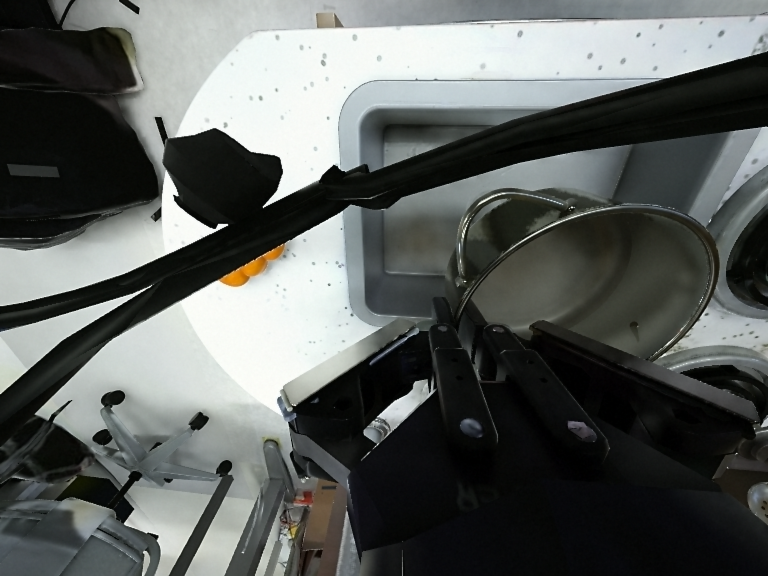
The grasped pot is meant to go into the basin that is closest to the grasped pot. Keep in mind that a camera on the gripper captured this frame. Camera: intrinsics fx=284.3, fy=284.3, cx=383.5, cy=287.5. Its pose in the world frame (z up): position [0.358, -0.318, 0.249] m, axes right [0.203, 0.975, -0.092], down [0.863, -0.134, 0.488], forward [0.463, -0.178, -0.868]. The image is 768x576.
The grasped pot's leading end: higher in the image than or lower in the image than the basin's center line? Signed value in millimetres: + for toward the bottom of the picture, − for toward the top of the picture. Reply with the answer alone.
18.3
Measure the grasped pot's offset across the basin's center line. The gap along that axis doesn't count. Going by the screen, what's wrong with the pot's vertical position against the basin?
It's low
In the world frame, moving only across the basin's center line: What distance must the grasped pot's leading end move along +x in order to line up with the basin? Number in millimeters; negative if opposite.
-19.3
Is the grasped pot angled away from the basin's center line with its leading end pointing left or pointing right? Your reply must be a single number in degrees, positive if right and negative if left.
-6
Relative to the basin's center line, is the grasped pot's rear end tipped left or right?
Right
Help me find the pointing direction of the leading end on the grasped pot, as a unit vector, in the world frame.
[-0.10, -0.09, -0.99]
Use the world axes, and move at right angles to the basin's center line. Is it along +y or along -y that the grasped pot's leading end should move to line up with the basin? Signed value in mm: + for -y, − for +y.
2.8
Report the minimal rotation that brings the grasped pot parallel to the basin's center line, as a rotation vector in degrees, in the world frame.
[5, -5, 0]
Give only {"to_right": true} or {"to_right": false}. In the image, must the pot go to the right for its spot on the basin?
{"to_right": false}
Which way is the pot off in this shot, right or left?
It's off to the right.
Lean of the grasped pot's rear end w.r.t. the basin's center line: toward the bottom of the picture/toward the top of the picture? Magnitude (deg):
Down, 4°
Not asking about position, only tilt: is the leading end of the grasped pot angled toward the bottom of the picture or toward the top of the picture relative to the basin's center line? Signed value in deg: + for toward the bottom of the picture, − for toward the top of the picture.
-4
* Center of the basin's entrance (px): (512, 234)
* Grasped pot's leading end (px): (524, 268)
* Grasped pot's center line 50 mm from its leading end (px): (562, 312)
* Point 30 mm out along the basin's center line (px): (526, 249)
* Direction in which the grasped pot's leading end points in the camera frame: [-0.02, -0.55, 0.83]
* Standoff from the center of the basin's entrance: 19.4 mm
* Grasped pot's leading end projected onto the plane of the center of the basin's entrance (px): (516, 257)
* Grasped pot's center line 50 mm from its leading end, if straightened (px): (555, 306)
